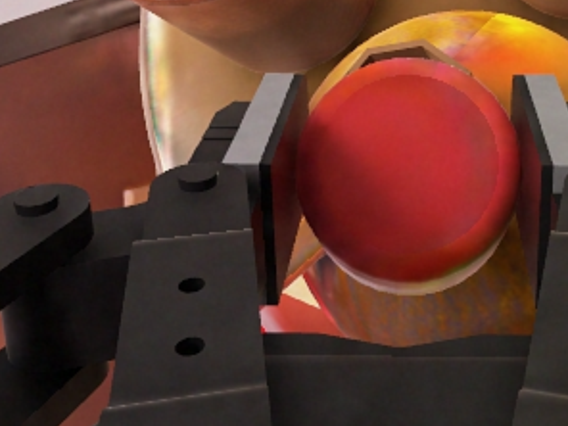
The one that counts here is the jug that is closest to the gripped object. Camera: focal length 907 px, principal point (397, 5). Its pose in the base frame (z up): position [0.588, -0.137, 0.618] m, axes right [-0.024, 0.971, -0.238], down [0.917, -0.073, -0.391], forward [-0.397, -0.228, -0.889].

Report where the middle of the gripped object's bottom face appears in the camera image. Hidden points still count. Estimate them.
(409, 189)

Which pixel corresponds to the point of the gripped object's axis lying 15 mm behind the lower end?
(408, 170)

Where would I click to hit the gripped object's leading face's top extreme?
(409, 92)

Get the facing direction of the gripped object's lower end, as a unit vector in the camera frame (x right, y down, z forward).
[0.02, 0.39, 0.92]

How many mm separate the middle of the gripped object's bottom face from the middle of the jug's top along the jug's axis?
7 mm

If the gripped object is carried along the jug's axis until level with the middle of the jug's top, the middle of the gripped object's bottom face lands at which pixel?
(418, 198)

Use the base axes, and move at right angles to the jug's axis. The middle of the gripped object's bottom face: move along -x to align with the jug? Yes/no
Yes

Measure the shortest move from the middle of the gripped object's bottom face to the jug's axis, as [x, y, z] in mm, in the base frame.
[-16.6, -3.6, 0.0]

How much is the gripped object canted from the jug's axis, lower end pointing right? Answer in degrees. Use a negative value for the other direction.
-12.5

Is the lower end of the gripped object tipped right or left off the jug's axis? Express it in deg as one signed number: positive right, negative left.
-12.5

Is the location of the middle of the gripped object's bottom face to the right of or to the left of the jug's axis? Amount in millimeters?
3 mm right

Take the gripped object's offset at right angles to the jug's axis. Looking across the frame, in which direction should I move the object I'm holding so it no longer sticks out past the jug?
To the left.

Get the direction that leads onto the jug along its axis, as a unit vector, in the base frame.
[0.00, 0.00, -1.00]

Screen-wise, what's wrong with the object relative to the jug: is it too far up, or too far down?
It's too far down on the screen.

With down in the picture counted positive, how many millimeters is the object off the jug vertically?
17 mm
